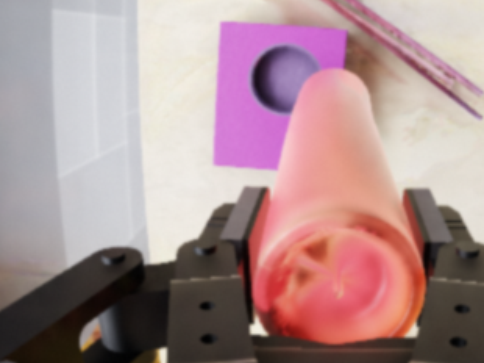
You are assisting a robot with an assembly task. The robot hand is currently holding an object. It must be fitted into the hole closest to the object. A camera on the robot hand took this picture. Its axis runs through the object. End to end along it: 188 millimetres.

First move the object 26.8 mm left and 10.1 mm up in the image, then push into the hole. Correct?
Not yet. Swing the object's back end 5° up in the image, pivoting on its leading end. Then make that move, and push it straight in.
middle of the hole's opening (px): (285, 79)
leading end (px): (334, 102)
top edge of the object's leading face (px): (334, 67)
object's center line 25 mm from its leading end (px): (334, 113)
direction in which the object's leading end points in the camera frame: [0.00, -0.30, 0.95]
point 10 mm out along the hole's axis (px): (284, 81)

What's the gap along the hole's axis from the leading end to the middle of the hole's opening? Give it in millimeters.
Can't tell exactly from nearly end-on: roughly 14 to 47 mm. A look from the side would help.
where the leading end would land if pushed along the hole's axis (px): (333, 97)
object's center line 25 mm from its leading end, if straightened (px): (335, 108)
